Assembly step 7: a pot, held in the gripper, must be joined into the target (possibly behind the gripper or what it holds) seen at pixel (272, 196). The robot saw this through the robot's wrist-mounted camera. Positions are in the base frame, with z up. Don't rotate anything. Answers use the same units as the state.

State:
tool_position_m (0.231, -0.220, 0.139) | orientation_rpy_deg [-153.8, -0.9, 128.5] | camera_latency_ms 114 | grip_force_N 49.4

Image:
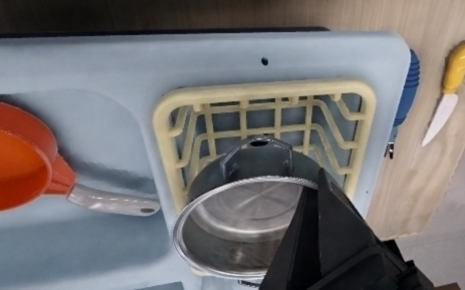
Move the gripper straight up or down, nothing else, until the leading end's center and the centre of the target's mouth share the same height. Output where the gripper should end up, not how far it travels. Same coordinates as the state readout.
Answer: (0.231, -0.220, 0.131)

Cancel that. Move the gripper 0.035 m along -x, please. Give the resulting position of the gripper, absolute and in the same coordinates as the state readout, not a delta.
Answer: (0.196, -0.220, 0.139)

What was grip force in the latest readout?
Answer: 49.4 N
